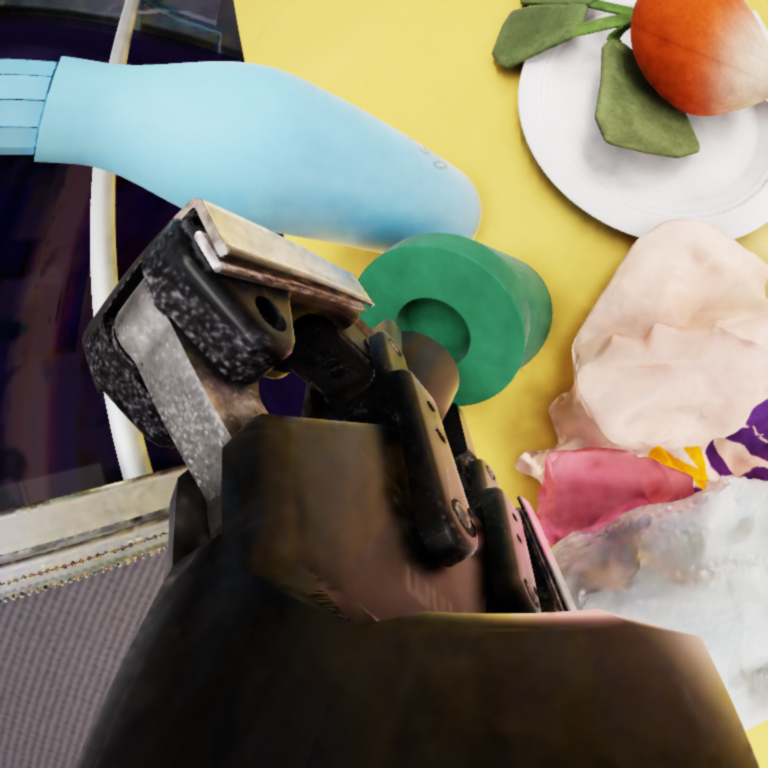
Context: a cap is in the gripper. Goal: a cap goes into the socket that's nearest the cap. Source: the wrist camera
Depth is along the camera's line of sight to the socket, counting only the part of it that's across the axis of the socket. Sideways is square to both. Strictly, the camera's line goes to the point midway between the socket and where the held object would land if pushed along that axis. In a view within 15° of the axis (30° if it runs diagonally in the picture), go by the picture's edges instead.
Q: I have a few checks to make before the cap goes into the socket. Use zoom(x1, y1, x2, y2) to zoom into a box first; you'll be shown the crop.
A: zoom(360, 260, 540, 440)
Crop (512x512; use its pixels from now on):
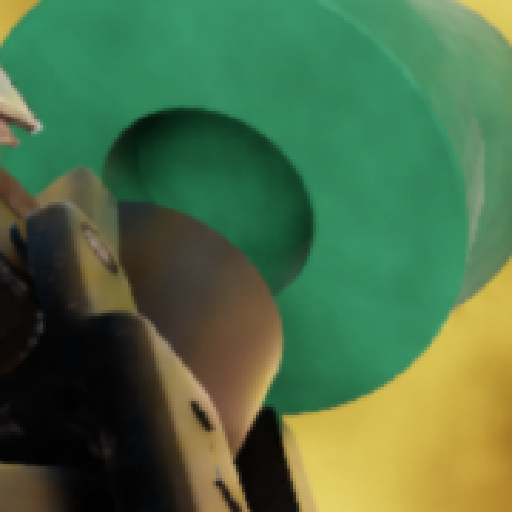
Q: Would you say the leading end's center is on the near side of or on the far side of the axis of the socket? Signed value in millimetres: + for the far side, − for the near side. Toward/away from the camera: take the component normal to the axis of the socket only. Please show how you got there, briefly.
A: Leading end at (155, 315), socket at (204, 211)
Gap along the axis ≈ 35.6 mm
Pushed straight in, it lands at (234, 194)
Its miss has a component of 30.2 px to the near side
Scale that way ≈ 4.86 px/mm
Offset = 30.2 / 4.86 = 6.2 mm
Answer: -6.2
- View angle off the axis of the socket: 36°
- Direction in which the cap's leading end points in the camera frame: [0.42, -0.60, 0.68]
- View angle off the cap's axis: 43°
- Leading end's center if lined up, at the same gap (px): (122, 331)
